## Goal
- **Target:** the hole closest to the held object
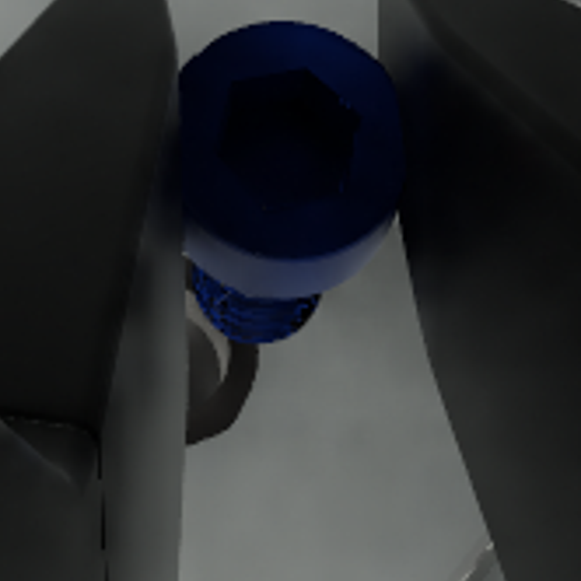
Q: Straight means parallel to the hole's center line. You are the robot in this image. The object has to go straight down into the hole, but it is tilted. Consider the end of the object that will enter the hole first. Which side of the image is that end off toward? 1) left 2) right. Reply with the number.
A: 2
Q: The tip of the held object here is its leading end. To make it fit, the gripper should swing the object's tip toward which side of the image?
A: Left
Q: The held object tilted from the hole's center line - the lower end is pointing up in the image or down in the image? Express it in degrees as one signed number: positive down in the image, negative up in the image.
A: 2
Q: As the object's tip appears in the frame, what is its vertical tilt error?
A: Tip tilted down
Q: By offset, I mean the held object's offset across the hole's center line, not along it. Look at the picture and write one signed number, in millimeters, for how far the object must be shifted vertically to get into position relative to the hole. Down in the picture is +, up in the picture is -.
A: +1.9 mm
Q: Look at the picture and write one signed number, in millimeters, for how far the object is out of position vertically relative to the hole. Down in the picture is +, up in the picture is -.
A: -1.9 mm
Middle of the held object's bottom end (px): (256, 278)
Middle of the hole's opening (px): (165, 348)
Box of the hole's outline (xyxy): [100, 283, 229, 414]
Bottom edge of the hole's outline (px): (166, 415)
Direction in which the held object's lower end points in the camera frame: [0.04, 0.46, 0.89]
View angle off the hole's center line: 11 deg
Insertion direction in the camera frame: [0.01, 0.42, 0.91]
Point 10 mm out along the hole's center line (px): (172, 319)
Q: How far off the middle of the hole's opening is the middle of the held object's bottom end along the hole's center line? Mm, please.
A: Can't tell exactly from nearly end-on: probably 7 to 23 mm. A side view would help.
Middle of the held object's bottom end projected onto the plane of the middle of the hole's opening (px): (239, 320)
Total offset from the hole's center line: 5.4 mm
